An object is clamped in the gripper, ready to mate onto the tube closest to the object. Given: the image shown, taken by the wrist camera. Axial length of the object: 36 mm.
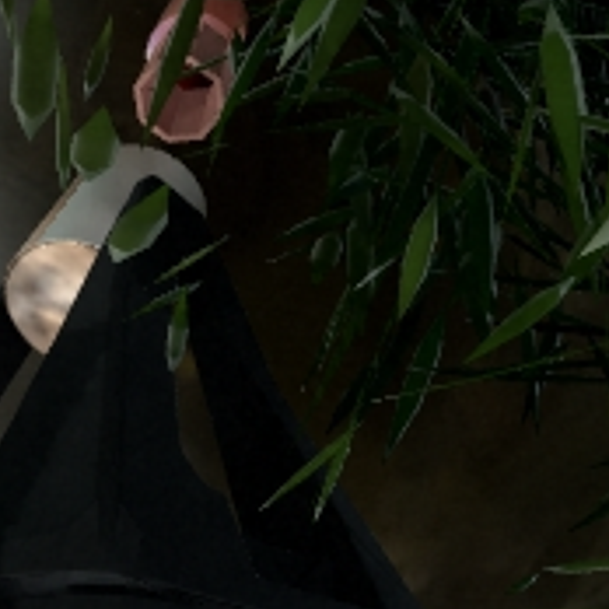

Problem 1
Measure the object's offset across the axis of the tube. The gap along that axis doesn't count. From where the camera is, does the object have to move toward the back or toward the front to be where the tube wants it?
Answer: front

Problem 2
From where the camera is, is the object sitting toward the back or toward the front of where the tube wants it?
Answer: back
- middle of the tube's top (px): (178, 100)
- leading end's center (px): (140, 204)
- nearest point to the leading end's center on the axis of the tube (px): (160, 153)
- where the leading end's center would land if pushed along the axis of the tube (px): (162, 144)
